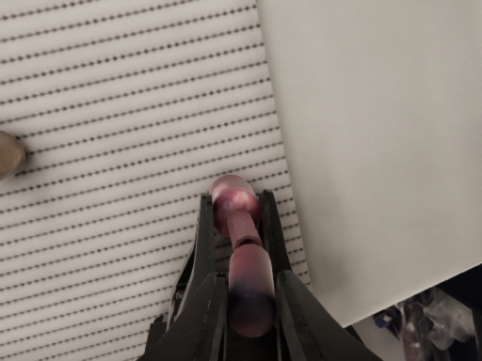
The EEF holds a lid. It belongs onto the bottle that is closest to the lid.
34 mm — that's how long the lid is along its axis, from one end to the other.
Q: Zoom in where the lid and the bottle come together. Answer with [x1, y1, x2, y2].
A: [190, 220, 330, 360]
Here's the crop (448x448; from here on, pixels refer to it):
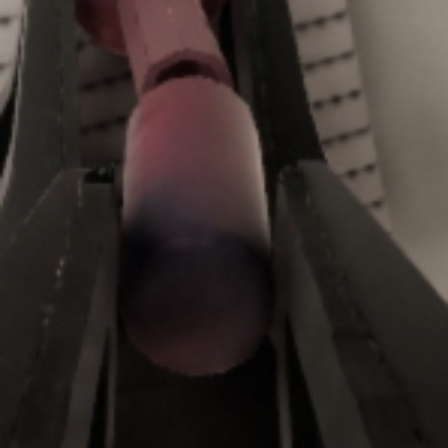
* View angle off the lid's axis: 26 degrees
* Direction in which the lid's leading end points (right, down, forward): [0.01, -0.19, 0.98]
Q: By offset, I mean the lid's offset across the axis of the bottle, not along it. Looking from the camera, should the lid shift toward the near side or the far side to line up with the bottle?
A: Near side
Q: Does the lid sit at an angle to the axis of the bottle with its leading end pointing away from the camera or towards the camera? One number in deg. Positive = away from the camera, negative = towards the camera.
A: 8
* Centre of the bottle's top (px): (187, 92)
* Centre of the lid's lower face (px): (191, 136)
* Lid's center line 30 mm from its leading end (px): (196, 283)
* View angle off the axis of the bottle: 30 degrees
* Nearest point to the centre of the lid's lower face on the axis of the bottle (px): (195, 118)
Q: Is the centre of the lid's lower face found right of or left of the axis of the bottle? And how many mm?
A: Left, 1 mm
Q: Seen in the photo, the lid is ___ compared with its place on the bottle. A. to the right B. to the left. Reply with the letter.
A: B
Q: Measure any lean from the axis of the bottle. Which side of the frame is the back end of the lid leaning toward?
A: Left
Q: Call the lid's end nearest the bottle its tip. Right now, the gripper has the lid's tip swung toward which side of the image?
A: Right
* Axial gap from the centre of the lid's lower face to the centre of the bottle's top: 6 mm
